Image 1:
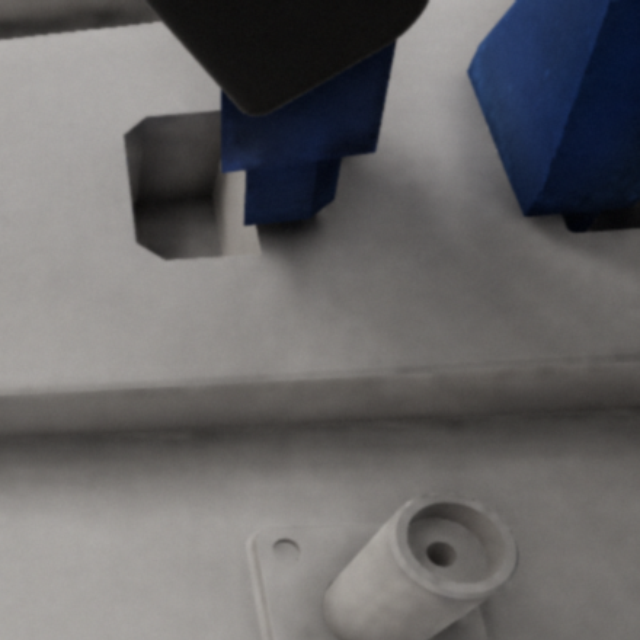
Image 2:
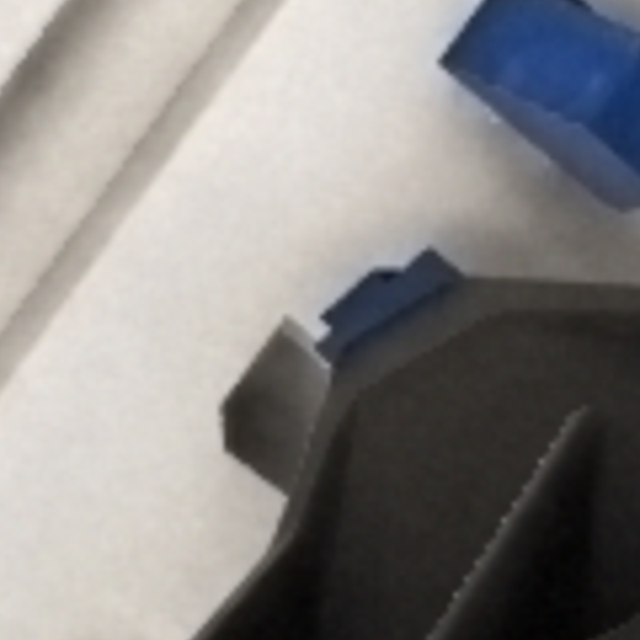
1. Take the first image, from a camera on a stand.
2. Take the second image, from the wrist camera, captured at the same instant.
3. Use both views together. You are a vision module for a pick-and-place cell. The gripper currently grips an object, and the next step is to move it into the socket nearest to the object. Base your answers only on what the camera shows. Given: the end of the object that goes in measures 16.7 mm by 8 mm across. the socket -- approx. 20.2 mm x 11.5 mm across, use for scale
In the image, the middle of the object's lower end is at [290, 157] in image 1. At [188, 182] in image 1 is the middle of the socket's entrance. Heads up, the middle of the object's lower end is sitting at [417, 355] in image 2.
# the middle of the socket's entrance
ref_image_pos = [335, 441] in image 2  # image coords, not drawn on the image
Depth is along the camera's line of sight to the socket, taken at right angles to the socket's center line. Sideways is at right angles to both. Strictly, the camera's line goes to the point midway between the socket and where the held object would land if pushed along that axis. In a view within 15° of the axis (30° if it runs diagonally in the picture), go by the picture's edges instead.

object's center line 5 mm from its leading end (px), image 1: [293, 114]
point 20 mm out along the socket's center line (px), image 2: [453, 495]
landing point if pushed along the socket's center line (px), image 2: [403, 350]
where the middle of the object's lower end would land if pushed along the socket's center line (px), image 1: [283, 176]
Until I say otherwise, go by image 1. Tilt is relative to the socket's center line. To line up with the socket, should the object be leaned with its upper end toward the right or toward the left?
Its upper end should be leaned toward the right.
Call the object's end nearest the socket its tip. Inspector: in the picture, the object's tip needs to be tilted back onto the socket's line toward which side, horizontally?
Left
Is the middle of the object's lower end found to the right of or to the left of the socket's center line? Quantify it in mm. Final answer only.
right, 9.0 mm
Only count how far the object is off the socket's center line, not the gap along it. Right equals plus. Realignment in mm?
-9.0 mm
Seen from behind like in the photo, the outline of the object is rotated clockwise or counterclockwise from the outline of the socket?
clockwise
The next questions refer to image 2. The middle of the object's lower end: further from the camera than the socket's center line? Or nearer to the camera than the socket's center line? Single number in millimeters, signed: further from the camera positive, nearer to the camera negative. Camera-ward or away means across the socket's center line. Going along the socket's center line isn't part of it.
2.7
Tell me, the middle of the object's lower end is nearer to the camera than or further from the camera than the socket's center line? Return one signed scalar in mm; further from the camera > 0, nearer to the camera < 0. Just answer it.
2.7
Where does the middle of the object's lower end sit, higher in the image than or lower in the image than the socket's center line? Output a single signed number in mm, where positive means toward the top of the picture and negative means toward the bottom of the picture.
8.9
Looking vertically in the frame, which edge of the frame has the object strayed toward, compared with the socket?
The top edge
